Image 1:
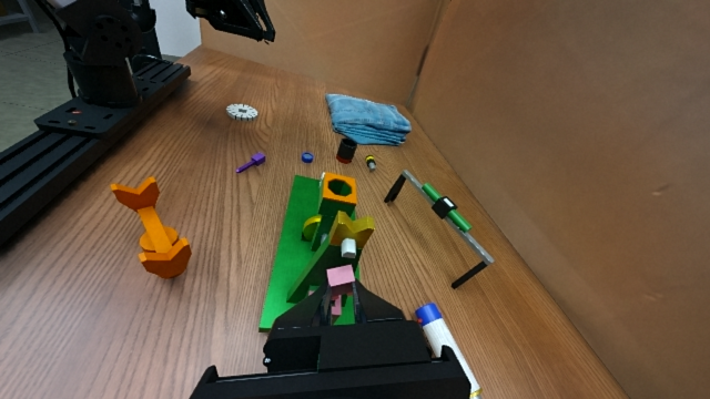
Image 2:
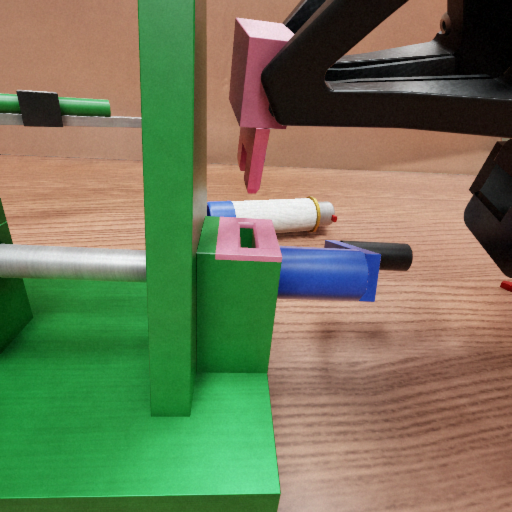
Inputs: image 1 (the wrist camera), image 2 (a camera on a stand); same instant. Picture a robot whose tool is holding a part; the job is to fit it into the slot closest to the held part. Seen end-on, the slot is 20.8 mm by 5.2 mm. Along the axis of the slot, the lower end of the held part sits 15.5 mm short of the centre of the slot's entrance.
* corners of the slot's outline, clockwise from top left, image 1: (314, 298), (335, 300), (335, 306), (313, 304)
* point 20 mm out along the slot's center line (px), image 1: (330, 293)
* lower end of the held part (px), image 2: (246, 179)
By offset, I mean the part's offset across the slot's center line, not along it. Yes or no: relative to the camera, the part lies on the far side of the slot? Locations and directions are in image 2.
Yes
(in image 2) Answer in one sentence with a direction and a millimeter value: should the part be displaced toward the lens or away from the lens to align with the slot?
It should be displaced 13 mm toward the lens.
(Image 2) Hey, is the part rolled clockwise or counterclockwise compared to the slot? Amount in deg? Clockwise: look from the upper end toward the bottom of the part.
counterclockwise, 10.9 degrees
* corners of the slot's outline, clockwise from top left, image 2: (239, 222), (254, 223), (257, 247), (239, 246)
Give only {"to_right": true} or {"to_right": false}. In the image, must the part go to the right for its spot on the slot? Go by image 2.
{"to_right": true}
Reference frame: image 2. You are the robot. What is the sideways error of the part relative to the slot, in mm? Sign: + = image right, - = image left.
-2 mm
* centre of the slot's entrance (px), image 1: (325, 302)
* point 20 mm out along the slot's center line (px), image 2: (251, 175)
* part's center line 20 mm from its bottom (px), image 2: (254, 123)
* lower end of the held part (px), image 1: (342, 296)
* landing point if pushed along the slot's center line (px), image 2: (244, 220)
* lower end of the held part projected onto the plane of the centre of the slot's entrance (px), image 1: (338, 302)
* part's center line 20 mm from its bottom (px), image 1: (342, 287)
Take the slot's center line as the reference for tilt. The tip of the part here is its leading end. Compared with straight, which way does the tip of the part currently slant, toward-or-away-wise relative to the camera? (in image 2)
Away from the camera
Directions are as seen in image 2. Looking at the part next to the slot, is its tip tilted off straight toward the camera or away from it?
Its tip is tilted off away from the camera.
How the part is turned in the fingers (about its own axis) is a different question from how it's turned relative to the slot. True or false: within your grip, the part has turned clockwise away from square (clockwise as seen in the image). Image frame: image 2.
False
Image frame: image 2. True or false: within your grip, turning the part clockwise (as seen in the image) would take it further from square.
False
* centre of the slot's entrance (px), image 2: (247, 234)
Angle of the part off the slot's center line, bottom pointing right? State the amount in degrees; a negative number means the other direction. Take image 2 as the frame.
-3.9
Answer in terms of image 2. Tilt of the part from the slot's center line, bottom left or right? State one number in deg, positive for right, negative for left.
-3.9
